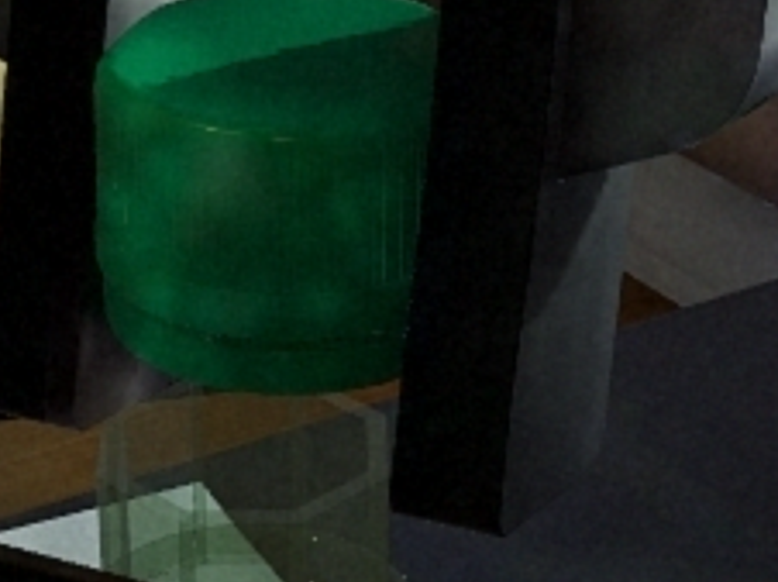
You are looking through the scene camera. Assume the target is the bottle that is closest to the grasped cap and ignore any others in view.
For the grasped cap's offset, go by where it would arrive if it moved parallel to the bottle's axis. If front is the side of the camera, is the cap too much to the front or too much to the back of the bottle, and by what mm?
Too much to the back, 3.0 mm.
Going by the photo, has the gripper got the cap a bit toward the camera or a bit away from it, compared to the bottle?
A bit away from the camera, 3.0 mm.
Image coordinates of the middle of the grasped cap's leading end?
[291, 302]
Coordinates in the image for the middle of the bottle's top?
[243, 445]
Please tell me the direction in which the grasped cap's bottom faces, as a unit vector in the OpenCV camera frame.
[0.04, 0.91, 0.42]
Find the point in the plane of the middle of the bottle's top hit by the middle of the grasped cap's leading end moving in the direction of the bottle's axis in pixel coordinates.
[294, 422]
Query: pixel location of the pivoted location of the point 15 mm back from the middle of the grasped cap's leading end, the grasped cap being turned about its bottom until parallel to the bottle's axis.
[288, 97]
